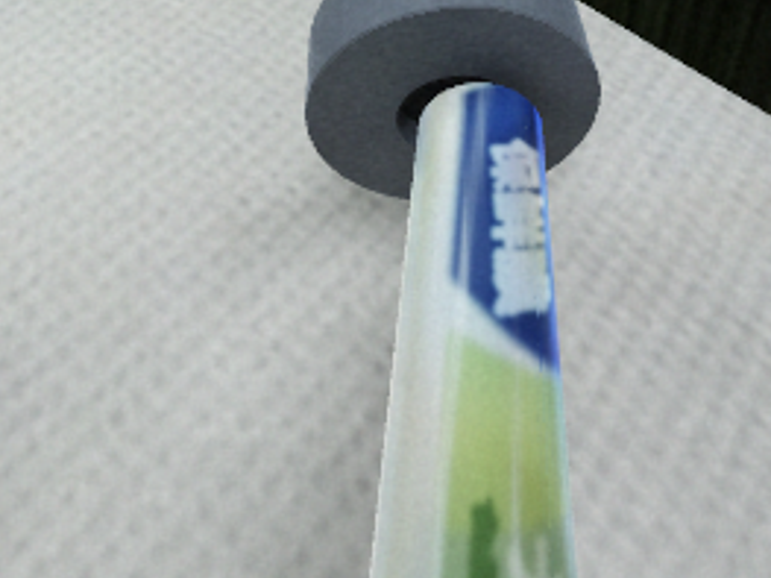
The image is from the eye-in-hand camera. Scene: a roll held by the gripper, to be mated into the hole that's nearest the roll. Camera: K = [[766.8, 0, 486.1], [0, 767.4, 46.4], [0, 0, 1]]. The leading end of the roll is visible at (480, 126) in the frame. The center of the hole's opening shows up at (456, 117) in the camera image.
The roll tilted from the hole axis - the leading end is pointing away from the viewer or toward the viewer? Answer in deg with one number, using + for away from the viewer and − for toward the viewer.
8

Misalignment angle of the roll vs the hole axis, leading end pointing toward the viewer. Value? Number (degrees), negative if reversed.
-8

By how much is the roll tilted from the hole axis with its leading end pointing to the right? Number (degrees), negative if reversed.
7

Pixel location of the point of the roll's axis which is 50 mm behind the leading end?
(478, 258)

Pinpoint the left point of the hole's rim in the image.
(396, 125)

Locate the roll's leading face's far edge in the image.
(485, 169)

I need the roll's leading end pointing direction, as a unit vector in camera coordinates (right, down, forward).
[0.00, -0.60, 0.80]

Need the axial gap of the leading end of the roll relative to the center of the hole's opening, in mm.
9.1 mm

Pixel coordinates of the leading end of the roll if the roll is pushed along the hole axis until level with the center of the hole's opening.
(477, 105)

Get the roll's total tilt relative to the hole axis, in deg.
11 degrees
